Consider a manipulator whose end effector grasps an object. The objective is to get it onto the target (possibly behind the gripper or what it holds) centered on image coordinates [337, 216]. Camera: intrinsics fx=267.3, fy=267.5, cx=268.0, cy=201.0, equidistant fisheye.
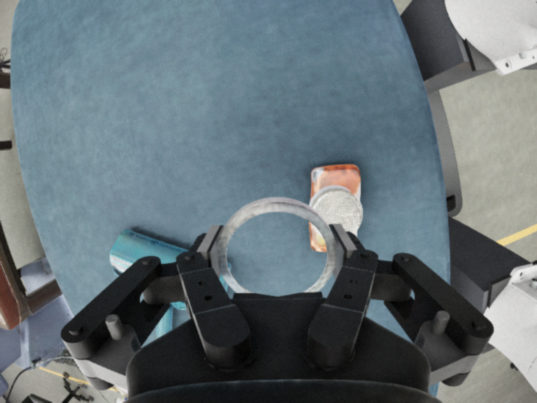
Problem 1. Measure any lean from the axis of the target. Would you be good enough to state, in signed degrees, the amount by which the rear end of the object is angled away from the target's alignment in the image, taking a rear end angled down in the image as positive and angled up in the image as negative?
+5°

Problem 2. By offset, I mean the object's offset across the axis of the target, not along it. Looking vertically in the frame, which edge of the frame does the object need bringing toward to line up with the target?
The bottom edge

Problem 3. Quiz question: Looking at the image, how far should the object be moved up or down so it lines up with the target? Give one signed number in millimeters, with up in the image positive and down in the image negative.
-15.5 mm

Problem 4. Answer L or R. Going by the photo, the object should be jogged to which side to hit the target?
R

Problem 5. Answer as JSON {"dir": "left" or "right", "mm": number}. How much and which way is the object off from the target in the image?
{"dir": "left", "mm": 52.4}

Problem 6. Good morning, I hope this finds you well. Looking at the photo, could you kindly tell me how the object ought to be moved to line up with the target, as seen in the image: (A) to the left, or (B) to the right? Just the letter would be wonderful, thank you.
B

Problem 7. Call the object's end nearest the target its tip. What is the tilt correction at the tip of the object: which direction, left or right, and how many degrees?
Right, 5°
